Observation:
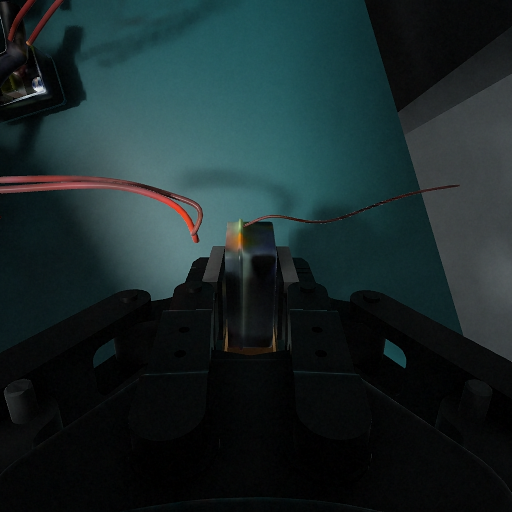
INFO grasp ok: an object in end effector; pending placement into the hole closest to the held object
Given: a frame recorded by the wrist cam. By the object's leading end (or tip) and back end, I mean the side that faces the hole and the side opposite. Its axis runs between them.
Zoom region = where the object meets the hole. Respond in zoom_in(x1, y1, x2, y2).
zoom_in(100, 130, 410, 440)
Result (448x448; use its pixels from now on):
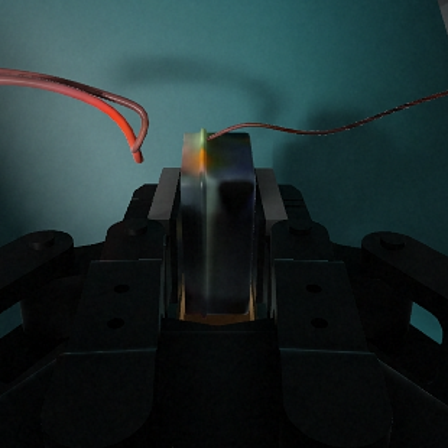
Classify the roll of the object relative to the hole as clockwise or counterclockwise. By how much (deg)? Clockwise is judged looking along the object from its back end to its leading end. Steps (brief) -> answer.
Across its leading end, its midline runs from [186, 289] to [245, 288]
Matched to the hole, that would run from [186, 289] to [245, 289]
So it's rolled about 1° counterclockwise
=> 1 degree counterclockwise
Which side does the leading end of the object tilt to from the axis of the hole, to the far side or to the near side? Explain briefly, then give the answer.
Leading end at [216, 289]
50 mm back along its center line: [216, 141]
If it were straight, that would be at [214, 130]
The difference has a component of 9.6 px to the near side
At about 1.42 px/mm, that's 9.6 / 1.42 = 6.8 mm
Its back end leans asin(6.8 / 50) = 8° that way, so its leading end points to the far side
=> Far side
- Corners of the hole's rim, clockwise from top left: [183, 273], [249, 273], [256, 337], [178, 338]
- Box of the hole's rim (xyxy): [178, 273, 256, 338]
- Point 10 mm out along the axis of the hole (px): [216, 275]
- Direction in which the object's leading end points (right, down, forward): [-0.01, 0.83, 0.55]
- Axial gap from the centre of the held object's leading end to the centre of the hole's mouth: 5.3 mm
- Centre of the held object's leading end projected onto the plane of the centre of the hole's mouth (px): [216, 303]
